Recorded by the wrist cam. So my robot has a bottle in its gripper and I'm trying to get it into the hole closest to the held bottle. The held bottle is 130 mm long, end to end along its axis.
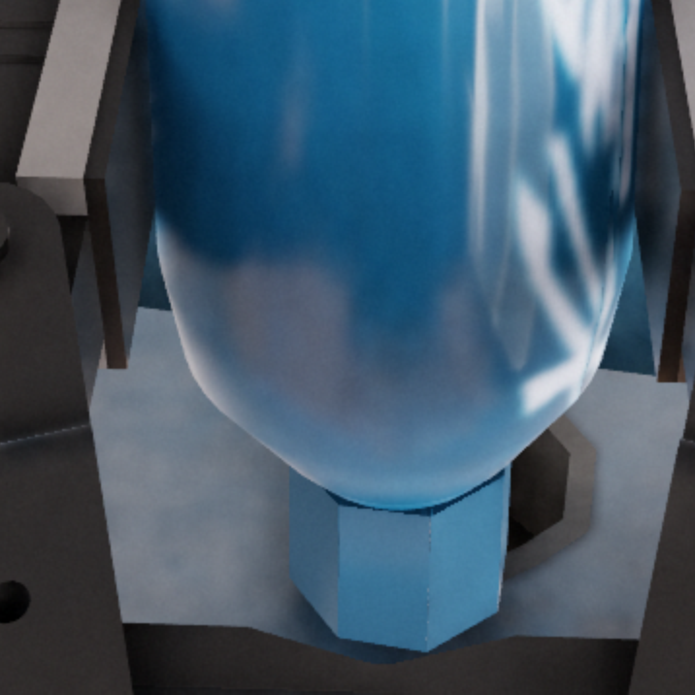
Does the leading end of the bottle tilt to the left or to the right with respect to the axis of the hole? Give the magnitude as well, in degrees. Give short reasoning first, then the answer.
Leading end at (399, 562)
50 mm back along its center line: (400, 121)
If it were straight, that would be at (404, 137)
The difference has a component of 4.8 px to the left
At about 11.44 px/mm, that's 4.8 / 11.44 = 0.4 mm
Its rear end leans asin(0.4 / 50) = 0° that way
Answer: 0°
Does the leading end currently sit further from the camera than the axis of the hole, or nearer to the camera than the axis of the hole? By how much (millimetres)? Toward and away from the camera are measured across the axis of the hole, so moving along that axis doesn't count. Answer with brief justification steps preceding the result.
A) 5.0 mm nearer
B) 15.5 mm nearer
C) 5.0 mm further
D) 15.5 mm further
Leading end at (399, 562), hole at (462, 470)
Gap along the axis ≈ 3.4 mm
Pushed straight in, it lands at (399, 588)
Its miss has a component of 121.4 px nearer to the camera
Scale that way ≈ 7.84 px/mm
Offset = 121.4 / 7.84 = 15.5 mm
Answer: B
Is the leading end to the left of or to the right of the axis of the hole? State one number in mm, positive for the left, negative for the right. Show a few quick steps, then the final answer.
Leading end at (399, 562), hole at (462, 470)
Gap along the axis ≈ 3.4 mm
Pushed straight in, it lands at (399, 588)
Its miss has a component of 61.0 px to the left
Scale that way ≈ 9.85 px/mm
Offset = 61.0 / 9.85 = 6.2 mm
Answer: 6.2
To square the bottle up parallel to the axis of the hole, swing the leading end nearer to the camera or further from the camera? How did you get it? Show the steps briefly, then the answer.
If it were straight, the bottle would be seen about 42° from end-on
It's seen about 45° from end-on
Its rear end leans 45 - 42 = 3° further from the camera, so its leading end points nearer to the camera
Answer: further
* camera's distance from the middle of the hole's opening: 21.3 cm
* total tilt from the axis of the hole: 3°
